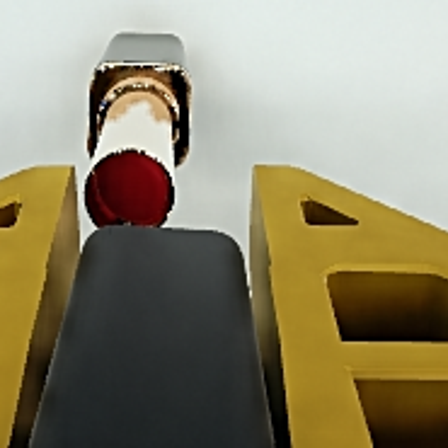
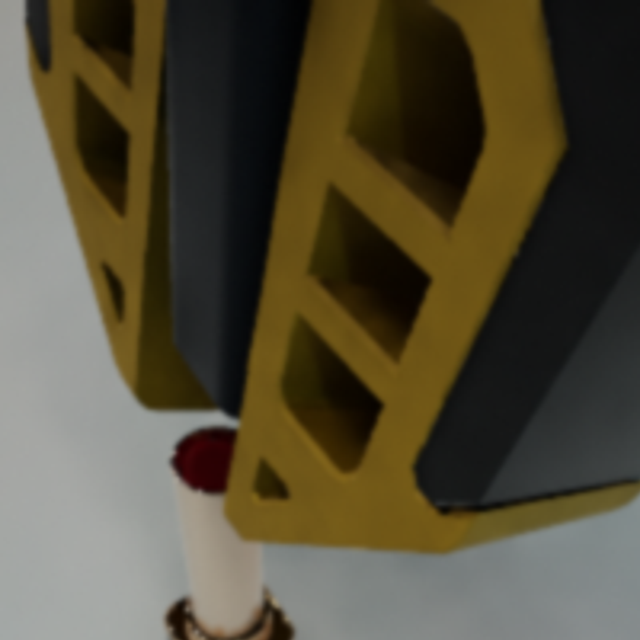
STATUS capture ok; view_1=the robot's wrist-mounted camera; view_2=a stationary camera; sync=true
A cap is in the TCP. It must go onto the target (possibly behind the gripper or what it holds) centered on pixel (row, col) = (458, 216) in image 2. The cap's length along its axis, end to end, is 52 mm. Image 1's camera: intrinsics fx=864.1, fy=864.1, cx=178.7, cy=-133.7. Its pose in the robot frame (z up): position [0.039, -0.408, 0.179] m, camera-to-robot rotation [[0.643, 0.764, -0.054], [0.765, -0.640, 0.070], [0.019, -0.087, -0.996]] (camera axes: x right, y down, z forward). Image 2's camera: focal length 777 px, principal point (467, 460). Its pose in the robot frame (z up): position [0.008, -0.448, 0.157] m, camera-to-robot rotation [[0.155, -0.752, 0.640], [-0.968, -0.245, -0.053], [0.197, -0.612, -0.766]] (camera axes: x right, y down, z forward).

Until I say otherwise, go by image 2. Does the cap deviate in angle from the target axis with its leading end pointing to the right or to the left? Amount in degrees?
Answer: 4.2° left
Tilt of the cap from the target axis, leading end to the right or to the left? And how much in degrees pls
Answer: 4.2° left
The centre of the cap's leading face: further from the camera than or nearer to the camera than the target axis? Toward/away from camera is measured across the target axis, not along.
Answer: further
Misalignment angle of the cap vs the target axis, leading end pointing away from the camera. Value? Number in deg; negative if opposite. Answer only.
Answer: -0.9
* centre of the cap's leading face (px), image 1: (159, 310)
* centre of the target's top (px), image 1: (129, 194)
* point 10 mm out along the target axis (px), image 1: (124, 227)
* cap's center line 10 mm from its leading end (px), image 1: (156, 373)
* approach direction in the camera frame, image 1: [-0.02, 0.09, 1.00]
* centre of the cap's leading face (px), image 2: (264, 356)
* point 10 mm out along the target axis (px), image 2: (211, 394)
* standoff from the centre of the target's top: 8.6 mm
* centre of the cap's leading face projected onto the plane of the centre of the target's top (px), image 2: (264, 411)
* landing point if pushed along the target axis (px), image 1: (159, 273)
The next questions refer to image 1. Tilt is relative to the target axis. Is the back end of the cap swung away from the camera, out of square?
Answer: Yes
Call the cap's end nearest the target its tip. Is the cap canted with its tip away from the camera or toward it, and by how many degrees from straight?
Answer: Tip toward the camera, 4.1°
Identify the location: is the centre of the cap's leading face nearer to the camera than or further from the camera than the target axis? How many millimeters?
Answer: 7.5 mm further
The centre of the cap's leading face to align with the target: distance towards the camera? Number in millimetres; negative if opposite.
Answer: 7.5
